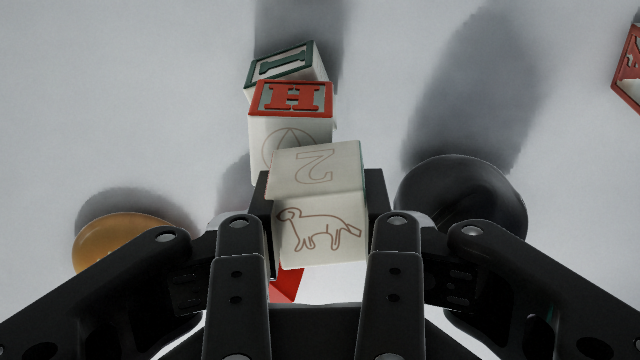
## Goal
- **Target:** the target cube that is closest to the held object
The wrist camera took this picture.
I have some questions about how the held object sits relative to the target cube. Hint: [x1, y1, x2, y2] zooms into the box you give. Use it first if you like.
[230, 50, 500, 320]
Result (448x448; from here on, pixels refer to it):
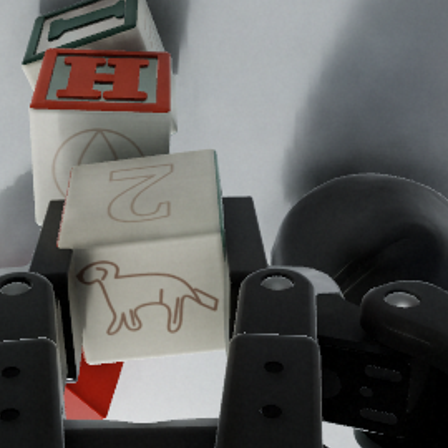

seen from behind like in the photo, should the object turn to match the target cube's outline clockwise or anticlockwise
clockwise

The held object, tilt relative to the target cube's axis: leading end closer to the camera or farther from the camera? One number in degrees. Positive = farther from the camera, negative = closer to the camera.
1

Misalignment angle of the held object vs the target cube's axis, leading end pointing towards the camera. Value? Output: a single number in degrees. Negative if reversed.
-1

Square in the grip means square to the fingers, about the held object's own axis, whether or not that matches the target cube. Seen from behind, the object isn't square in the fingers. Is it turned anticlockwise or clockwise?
anticlockwise

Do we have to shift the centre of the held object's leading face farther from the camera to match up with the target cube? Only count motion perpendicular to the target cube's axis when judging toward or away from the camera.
No

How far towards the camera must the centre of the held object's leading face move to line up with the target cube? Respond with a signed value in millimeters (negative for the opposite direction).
7.3
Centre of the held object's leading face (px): (153, 213)
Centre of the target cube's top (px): (100, 172)
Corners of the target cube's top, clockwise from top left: (27, 106), (171, 110), (166, 232), (34, 228)
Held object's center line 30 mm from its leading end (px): (150, 299)
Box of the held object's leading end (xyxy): [69, 145, 230, 275]
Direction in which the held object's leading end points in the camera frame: [0.02, -0.54, 0.84]
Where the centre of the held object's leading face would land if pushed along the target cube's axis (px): (153, 204)
